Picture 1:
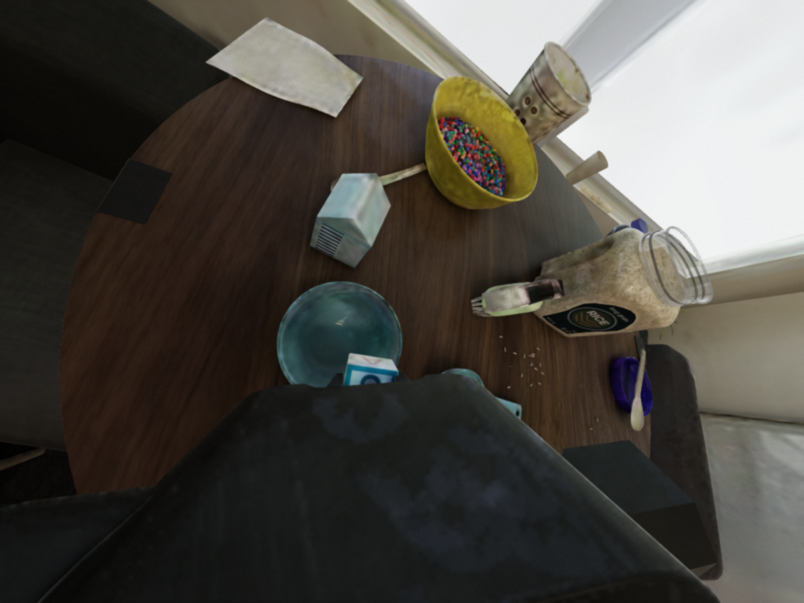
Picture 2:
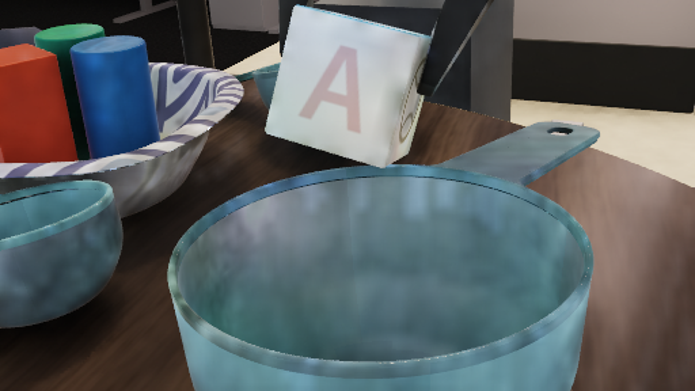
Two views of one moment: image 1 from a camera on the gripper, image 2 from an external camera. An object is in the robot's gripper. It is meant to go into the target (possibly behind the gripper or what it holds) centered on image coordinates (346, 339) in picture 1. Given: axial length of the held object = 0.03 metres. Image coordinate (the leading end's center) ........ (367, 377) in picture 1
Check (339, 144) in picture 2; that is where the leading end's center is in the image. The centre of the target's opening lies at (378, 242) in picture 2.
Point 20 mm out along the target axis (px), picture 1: (353, 336)
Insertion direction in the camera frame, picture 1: [-0.43, 0.24, 0.87]
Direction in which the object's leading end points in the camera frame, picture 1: [-0.17, 0.01, 0.99]
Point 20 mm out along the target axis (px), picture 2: (374, 157)
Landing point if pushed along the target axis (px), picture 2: (342, 190)
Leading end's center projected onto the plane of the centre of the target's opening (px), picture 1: (362, 377)

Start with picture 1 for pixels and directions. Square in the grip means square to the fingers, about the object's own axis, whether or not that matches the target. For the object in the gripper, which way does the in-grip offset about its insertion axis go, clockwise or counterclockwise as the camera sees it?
clockwise

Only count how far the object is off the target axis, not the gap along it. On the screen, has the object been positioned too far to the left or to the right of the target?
It has been positioned too far to the right.

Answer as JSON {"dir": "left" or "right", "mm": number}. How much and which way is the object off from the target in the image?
{"dir": "right", "mm": 12.8}

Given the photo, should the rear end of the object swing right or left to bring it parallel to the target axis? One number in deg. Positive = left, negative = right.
-15

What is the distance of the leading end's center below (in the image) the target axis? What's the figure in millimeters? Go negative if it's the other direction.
26.4

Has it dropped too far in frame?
Yes

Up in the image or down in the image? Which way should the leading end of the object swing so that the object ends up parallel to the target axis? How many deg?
14° down

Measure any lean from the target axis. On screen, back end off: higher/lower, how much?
Lower, 14°

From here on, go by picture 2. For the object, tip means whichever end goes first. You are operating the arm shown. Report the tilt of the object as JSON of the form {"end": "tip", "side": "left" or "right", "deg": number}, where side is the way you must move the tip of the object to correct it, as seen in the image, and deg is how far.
{"end": "tip", "side": "right", "deg": 17}

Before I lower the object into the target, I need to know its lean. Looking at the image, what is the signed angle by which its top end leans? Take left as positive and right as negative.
-17°

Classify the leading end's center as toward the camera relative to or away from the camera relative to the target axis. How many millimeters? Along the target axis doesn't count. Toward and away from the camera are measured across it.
28.3 mm away

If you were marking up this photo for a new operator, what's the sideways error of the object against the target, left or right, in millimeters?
Left, 7.6 mm

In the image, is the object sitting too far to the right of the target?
No
